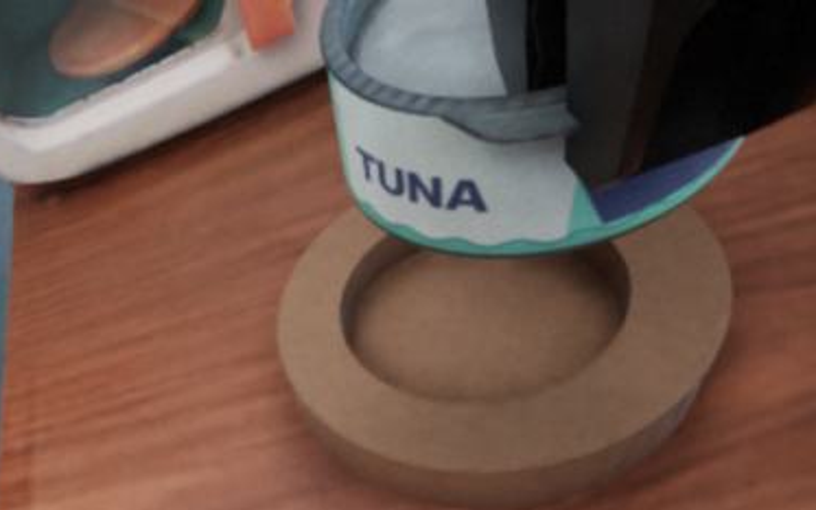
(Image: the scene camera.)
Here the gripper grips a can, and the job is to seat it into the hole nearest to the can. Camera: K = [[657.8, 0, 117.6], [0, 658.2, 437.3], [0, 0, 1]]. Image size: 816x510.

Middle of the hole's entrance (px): [472, 294]
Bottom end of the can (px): [523, 132]
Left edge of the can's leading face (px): [347, 160]
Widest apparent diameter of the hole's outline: 293 px
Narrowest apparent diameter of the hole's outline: 200 px
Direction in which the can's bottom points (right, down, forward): [0.41, 0.47, 0.78]
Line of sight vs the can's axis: 50°
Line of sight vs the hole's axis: 39°
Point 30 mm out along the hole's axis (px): [472, 212]
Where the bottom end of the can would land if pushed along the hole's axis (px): [509, 313]
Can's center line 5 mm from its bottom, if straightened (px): [525, 109]

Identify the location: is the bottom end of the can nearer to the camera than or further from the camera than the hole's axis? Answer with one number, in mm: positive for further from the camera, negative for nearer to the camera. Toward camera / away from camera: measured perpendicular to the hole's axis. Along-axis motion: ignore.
-7.0

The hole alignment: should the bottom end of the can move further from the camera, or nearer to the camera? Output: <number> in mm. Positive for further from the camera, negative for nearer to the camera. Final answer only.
7.0

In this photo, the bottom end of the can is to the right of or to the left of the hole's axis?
Right

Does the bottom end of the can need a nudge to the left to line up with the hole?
Yes

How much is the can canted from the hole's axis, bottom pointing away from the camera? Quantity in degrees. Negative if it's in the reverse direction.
0
